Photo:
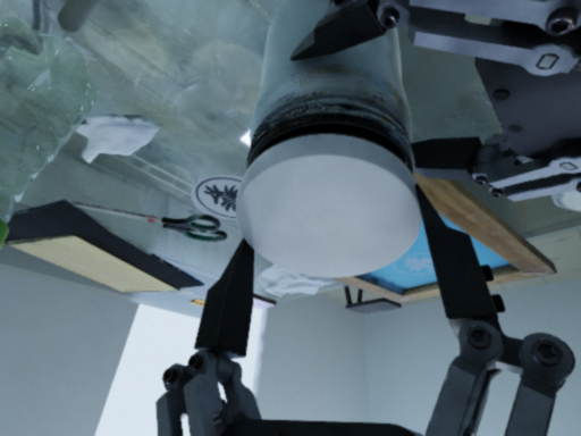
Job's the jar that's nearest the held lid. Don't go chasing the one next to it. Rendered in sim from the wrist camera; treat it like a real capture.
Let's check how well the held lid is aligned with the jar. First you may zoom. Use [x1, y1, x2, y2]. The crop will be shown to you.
[100, 50, 440, 390]
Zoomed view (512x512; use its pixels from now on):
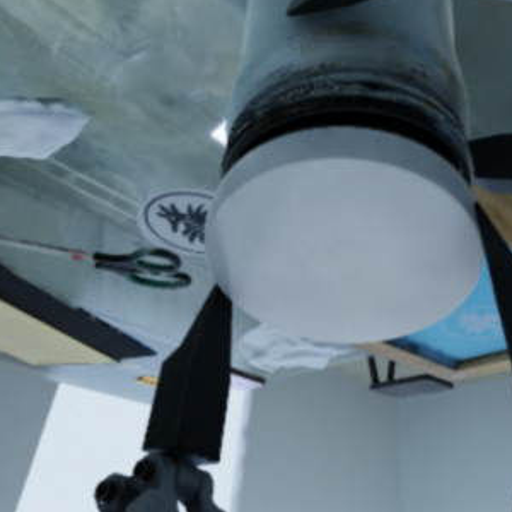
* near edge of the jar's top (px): (344,105)
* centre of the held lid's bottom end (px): (339,241)
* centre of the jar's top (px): (342,203)
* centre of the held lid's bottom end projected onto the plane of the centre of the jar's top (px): (340,203)
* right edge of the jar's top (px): (469,204)
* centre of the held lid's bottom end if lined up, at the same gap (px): (341,242)
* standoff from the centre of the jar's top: 16.1 mm
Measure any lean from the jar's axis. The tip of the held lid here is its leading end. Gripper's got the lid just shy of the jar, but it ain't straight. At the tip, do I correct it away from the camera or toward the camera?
Toward
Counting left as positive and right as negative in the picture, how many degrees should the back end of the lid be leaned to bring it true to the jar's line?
-2°
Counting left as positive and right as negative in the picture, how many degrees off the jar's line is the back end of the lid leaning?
2°
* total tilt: 12 degrees
